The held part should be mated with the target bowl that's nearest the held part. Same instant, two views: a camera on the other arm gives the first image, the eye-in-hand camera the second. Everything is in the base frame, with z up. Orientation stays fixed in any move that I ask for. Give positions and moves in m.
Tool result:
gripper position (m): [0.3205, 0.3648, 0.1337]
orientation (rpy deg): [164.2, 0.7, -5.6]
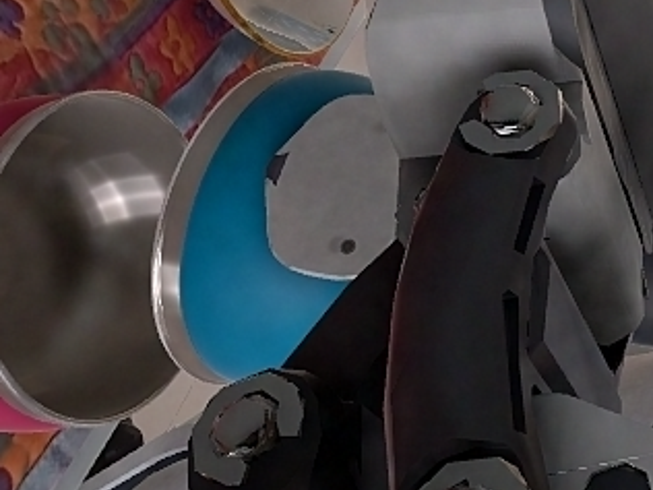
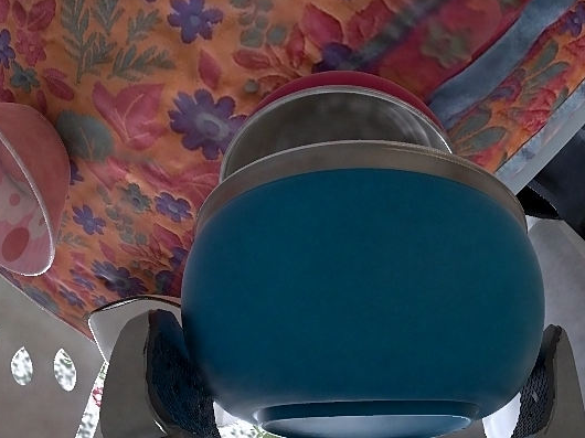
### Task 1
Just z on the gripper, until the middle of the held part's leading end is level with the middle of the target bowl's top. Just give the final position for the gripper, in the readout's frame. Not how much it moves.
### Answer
[0.3205, 0.3648, 0.0833]
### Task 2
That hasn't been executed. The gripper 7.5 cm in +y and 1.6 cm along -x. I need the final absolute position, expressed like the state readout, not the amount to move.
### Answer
[0.3045, 0.4398, 0.1337]
